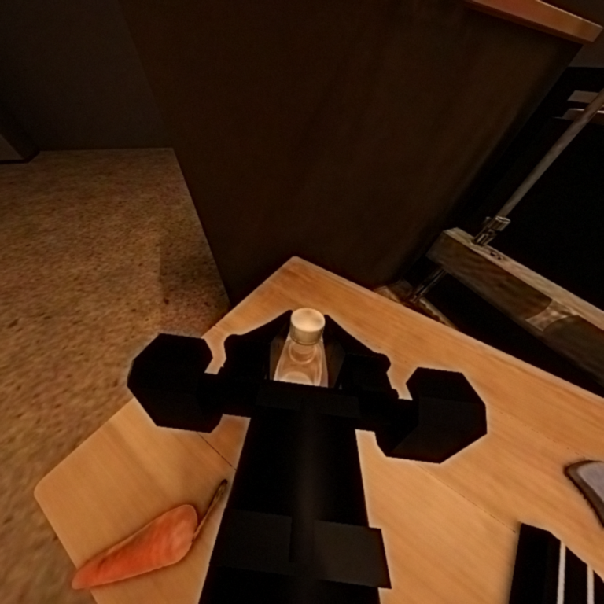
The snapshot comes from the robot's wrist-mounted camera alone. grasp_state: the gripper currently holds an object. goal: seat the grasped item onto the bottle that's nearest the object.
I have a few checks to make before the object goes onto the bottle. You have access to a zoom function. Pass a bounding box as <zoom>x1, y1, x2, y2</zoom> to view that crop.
<zoom>260, 300, 360, 400</zoom>
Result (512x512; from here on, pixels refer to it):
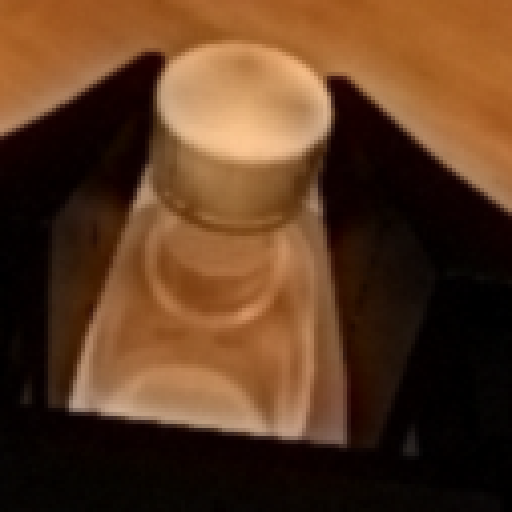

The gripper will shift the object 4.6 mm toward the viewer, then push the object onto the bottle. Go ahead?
Not yet. Tilt the object's back end 14.3° toward the viewer, pivoting on its leading end. Then make that move, and slide it straight on.
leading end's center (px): (232,169)
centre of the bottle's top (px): (221,217)
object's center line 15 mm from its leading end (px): (241,112)
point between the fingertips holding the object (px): (252,79)
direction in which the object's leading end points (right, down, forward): [-0.10, 0.79, 0.60]
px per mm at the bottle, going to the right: 5.1
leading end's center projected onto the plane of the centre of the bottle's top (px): (227,197)
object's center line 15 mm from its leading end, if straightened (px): (239,128)
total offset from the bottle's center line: 4.6 mm
